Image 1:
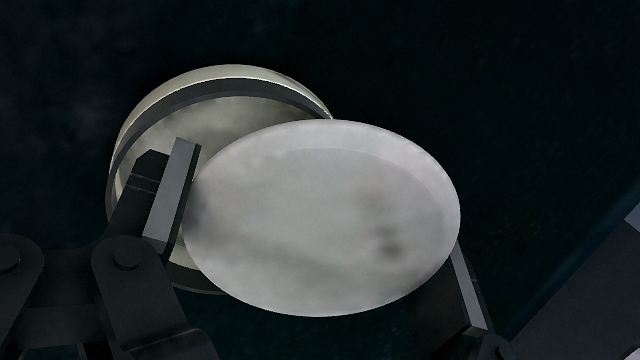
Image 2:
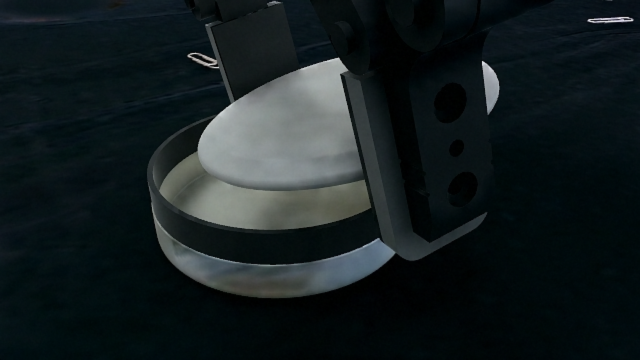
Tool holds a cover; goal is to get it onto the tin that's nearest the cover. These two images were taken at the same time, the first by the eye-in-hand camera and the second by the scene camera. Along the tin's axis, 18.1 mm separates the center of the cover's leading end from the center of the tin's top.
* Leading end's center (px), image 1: [321, 232]
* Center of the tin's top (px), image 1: [240, 206]
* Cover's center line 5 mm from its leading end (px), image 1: [321, 245]
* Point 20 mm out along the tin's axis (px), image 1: [247, 252]
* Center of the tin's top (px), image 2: [281, 156]
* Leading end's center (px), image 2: [343, 112]
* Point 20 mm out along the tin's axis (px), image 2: [278, 89]
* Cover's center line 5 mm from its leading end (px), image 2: [339, 94]
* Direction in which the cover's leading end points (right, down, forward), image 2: [0.24, 0.85, 0.46]
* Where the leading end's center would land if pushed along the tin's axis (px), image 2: [343, 176]
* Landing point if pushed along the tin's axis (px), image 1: [307, 193]
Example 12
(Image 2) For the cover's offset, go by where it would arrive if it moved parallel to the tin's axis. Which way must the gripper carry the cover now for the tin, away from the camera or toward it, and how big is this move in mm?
Away from the camera, 11.6 mm.
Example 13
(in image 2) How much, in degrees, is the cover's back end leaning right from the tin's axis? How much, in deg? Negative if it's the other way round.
-13.5
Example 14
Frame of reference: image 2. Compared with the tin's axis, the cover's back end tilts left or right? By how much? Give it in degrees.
Left, 13.5 degrees
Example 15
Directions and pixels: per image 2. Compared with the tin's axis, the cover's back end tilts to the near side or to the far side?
Far side
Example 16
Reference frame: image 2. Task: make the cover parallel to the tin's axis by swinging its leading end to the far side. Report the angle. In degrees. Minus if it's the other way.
2.7
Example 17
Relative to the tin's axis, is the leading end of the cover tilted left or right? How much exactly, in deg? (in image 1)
Right, 13.0 degrees
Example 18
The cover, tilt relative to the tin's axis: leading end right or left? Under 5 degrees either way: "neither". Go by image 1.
Right
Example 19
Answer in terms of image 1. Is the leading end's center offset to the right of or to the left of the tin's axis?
Right
